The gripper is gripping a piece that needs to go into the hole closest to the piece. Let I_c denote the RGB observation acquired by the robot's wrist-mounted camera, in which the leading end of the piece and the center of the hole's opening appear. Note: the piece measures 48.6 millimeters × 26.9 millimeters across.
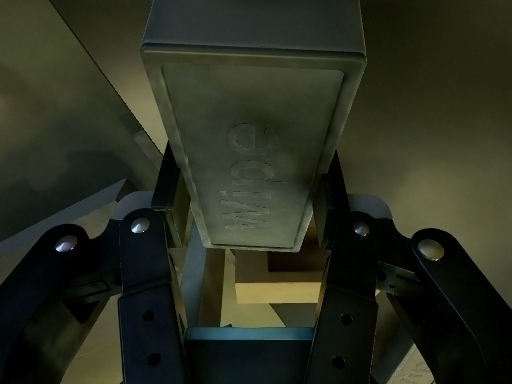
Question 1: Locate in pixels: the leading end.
[252, 226]
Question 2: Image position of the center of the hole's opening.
[309, 248]
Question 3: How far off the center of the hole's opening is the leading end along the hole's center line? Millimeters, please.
33 mm
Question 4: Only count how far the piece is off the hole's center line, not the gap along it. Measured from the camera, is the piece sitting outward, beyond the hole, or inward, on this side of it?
Inward
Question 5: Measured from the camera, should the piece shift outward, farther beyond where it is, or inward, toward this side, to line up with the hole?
Outward
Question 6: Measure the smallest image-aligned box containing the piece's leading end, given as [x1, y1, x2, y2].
[203, 201, 298, 253]
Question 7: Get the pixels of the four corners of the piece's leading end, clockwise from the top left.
[209, 201], [298, 205], [298, 253], [203, 248]
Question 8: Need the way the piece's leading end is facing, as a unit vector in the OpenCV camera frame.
[-0.01, 0.47, 0.88]
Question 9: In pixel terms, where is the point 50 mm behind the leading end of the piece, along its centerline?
[253, 178]
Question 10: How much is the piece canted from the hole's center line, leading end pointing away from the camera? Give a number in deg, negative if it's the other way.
4
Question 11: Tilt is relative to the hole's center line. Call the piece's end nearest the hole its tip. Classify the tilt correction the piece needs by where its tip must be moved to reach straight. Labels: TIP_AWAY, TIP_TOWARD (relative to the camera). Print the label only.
TIP_TOWARD
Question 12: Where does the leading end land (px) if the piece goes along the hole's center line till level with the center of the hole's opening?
[252, 250]
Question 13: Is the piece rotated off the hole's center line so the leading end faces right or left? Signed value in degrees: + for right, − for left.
-1
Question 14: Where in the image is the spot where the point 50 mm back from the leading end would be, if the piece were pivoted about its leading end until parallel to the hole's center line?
[251, 171]
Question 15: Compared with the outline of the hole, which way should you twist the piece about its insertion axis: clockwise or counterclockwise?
Twist it counterclockwise.
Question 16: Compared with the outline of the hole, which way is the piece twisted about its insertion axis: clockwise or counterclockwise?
It's twisted clockwise.
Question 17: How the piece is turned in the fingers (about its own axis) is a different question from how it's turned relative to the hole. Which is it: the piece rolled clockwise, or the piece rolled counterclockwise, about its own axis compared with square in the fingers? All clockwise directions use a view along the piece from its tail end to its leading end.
clockwise
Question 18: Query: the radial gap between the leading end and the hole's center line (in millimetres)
34 mm
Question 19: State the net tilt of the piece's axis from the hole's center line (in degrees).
4°
